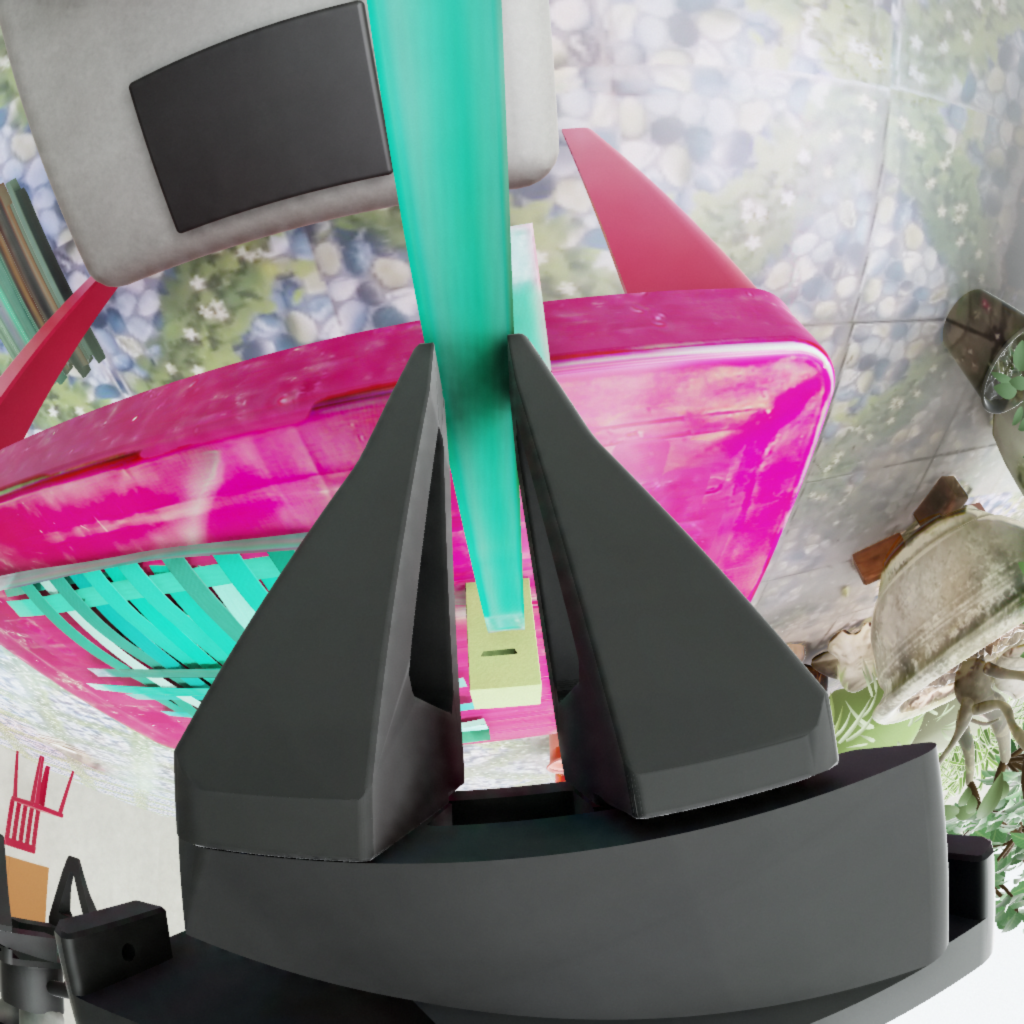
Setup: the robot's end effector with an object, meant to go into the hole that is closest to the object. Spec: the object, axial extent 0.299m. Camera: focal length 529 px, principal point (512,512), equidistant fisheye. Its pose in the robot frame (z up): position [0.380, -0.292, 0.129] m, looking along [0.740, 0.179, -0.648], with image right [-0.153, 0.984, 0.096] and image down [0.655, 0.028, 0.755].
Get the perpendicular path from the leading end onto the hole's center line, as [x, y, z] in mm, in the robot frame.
[0.8, -4.2, -6.2]

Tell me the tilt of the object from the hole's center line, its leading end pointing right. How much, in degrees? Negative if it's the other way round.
+1.0

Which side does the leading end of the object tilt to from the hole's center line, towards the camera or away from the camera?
Away

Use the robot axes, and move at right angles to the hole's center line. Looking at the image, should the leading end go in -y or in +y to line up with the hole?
-y

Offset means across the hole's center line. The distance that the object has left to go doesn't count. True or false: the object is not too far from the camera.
True

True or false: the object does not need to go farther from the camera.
False

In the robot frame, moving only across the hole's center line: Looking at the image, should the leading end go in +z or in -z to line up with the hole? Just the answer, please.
-z

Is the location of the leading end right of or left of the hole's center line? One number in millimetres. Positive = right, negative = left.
+4.3

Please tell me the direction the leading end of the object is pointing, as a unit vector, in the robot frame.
[0.97, 0.20, -0.15]

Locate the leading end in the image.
(506,631)

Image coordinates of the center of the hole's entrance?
(498,652)

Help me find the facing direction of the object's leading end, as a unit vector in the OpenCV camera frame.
[0.03, 0.52, 0.85]

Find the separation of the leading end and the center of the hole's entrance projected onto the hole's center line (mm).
33.2 mm

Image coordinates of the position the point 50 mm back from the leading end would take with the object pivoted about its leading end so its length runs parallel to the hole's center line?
(501,563)

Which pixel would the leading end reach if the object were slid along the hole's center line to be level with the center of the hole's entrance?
(509,663)

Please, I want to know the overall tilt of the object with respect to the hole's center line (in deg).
9.0°
